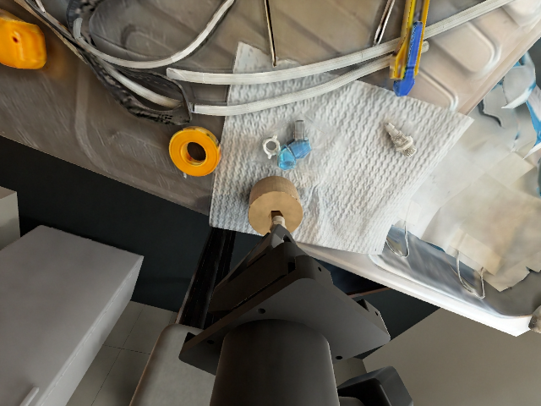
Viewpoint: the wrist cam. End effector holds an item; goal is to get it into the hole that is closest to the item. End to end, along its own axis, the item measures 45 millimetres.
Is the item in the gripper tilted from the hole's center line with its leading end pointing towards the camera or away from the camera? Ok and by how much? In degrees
Unclear from this view: somewhere between 10.0 degrees towards and 20.0 degrees away. A closer look or another angle would help.

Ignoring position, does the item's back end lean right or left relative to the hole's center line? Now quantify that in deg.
Can't tell exactly from this view: probably between 12.0 degrees left and 18.0 degrees right. I'd look again from closer, or from another side.

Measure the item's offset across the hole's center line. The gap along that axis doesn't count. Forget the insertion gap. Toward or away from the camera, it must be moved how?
Away from the camera
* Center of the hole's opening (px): (275,216)
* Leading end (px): (278,220)
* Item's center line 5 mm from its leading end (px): (278,223)
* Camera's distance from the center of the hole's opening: 23.5 cm
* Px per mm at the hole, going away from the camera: 0.7
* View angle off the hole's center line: 34.2 degrees
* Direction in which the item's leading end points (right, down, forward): [0.07, -0.46, 0.88]
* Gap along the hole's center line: 17 mm
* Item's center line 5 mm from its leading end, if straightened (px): (278,223)
